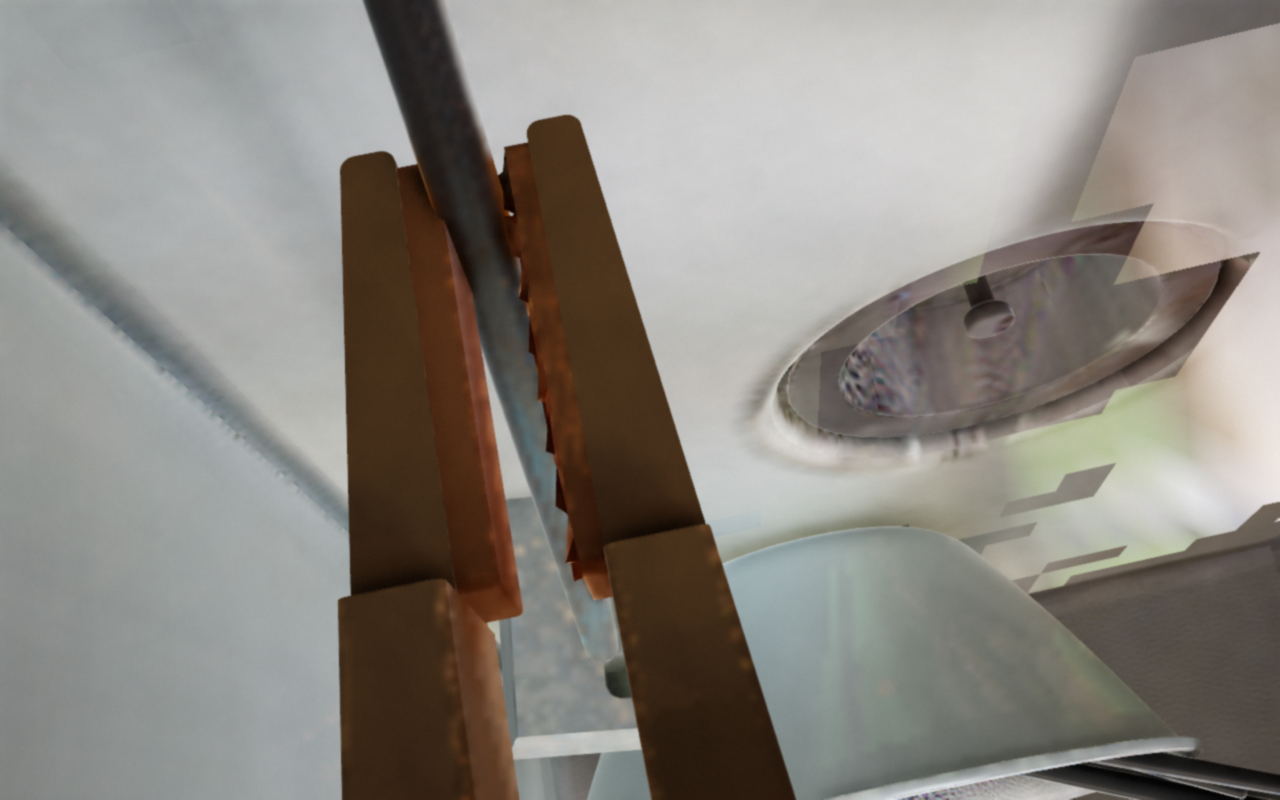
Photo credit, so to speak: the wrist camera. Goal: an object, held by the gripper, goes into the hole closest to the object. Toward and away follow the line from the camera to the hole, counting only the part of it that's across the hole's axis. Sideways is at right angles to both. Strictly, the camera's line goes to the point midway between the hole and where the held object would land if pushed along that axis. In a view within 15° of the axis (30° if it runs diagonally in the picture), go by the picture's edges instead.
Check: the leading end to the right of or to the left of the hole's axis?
Left
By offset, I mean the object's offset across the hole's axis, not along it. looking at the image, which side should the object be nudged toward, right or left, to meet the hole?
right
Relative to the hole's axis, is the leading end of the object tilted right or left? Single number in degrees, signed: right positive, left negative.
7
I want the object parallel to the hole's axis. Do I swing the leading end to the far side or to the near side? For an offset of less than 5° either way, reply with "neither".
Near side
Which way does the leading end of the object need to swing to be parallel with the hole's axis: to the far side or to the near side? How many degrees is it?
Near side, 10°
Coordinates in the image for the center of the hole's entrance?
[626, 674]
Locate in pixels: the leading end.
[601, 642]
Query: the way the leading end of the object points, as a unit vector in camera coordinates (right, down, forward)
[0.03, 0.37, 0.93]
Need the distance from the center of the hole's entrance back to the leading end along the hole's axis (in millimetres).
22 mm
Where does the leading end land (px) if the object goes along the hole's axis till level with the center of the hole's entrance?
[588, 668]
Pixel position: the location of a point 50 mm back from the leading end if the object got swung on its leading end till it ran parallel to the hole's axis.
[640, 569]
